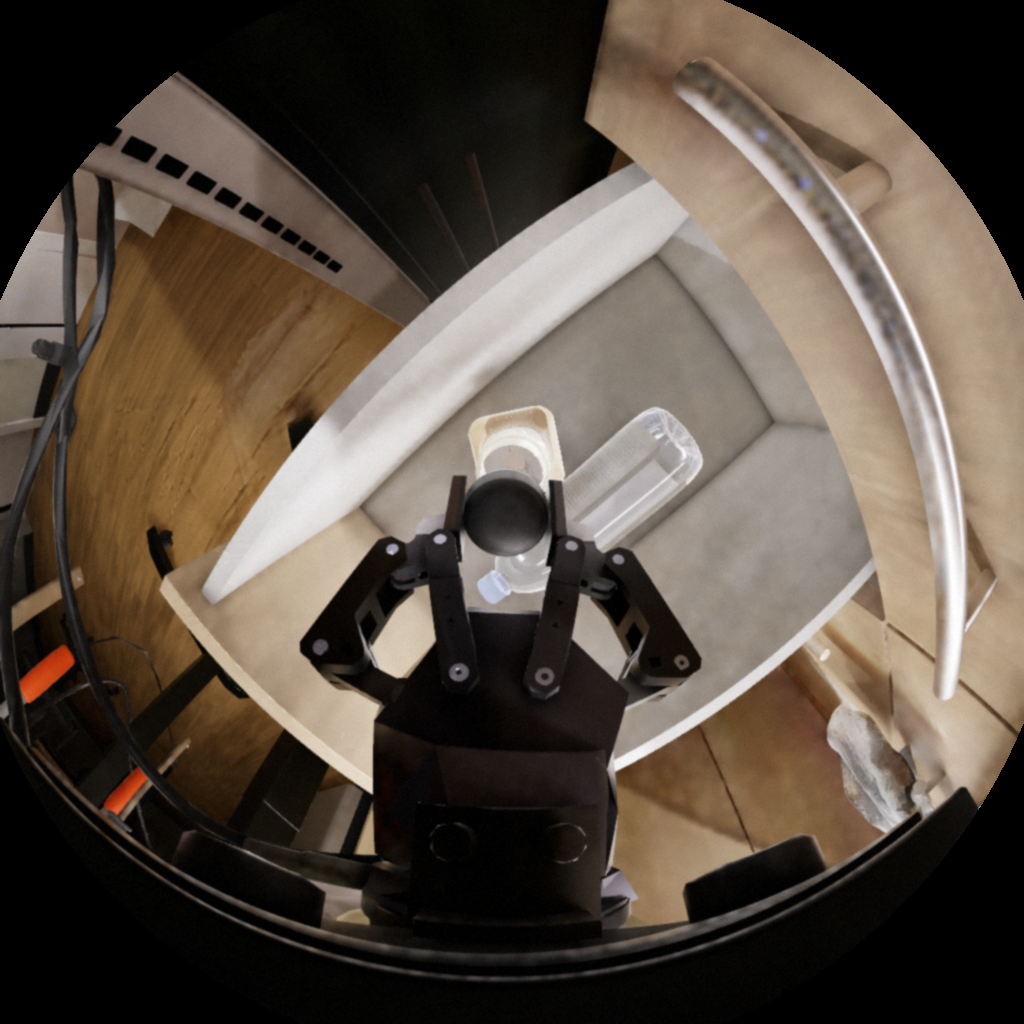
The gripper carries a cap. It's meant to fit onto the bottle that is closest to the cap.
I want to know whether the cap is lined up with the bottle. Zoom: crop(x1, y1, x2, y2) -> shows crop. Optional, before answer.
crop(410, 410, 610, 610)
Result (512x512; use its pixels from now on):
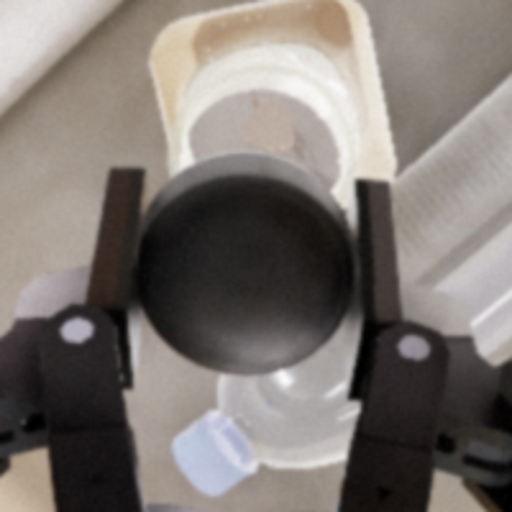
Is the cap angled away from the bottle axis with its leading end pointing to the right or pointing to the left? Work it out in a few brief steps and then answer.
Leading end at [245, 250]
10 mm back along its center line: [244, 270]
If it were straight, that would be at [242, 265]
The difference has a component of 2.8 px to the right
At about 5.57 px/mm, that's 2.8 / 5.57 = 0.5 mm
Its tail end leans asin(0.5 / 10) = 3° that way, so its leading end points to the left
Answer: left
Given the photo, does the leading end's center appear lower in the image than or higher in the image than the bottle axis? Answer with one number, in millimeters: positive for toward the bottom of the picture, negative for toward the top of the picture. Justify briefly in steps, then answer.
Leading end at [245, 250], bottle at [260, 171]
Gap along the axis ≈ 2.6 mm
Pushed straight on, it lands at [246, 247]
Its miss has a component of 76.2 px toward the bottom of the picture
Scale that way ≈ 5.15 px/mm
Offset = 76.2 / 5.15 = 14.8 mm
Answer: 14.8
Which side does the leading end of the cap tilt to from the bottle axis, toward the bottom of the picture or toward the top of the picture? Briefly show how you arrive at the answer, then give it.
Leading end at [245, 250]
10 mm back along its center line: [244, 270]
If it were straight, that would be at [242, 265]
The difference has a component of 5.4 px toward the bottom of the picture
At about 5.37 px/mm, that's 5.4 / 5.37 = 1.0 mm
Its tail end leans asin(1.0 / 10) = 6° that way, so its leading end points toward the top of the picture
Answer: up
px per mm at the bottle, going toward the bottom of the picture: 5.2
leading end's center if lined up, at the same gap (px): [259, 173]
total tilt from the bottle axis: 7°
